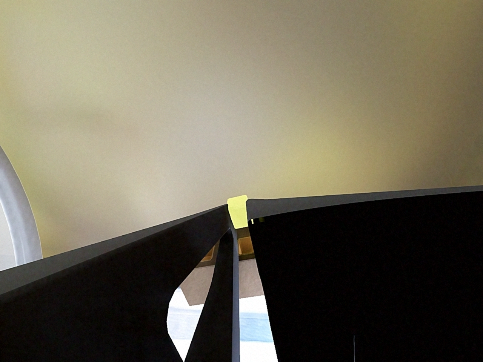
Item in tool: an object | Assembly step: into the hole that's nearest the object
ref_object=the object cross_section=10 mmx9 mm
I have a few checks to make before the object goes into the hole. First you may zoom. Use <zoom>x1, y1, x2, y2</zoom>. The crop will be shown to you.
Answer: <zoom>200, 170, 300, 270</zoom>
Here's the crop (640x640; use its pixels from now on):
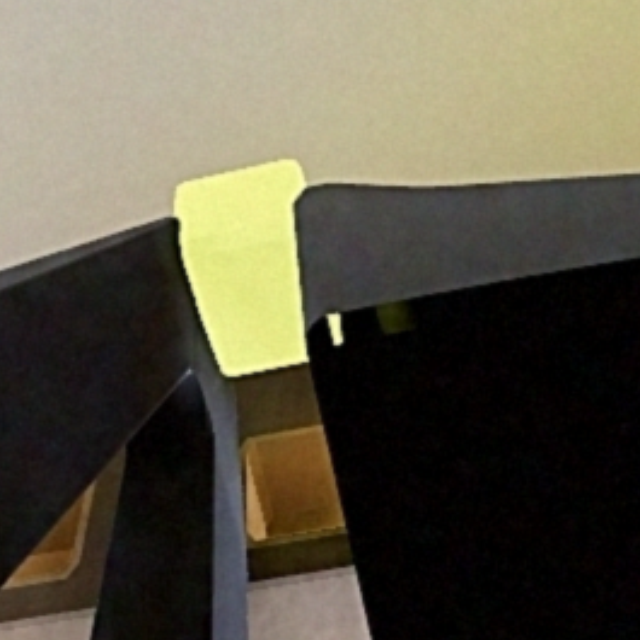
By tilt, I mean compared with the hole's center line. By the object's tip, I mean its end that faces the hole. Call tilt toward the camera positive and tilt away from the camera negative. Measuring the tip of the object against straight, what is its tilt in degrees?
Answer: -9.1°
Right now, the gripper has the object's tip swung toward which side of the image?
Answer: Right
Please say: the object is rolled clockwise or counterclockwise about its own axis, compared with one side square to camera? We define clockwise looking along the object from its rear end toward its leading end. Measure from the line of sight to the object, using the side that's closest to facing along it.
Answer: Clockwise
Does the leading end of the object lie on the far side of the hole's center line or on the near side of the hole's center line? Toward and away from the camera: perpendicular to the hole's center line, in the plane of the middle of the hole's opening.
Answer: Far side
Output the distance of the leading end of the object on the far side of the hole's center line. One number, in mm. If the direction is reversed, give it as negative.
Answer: 4.3
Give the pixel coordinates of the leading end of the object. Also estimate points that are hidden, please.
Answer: (281, 331)
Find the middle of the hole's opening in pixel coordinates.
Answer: (317, 477)
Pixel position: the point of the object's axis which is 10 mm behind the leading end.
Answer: (248, 239)
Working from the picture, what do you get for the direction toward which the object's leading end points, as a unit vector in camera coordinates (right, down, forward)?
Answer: [0.26, 0.83, 0.50]
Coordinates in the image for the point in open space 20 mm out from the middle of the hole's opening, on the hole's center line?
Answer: (269, 268)
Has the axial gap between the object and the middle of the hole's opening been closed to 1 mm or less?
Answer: No
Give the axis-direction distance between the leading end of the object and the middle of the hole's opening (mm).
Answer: 11.4 mm
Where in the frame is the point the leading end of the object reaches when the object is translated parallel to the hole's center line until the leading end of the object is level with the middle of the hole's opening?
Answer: (306, 442)
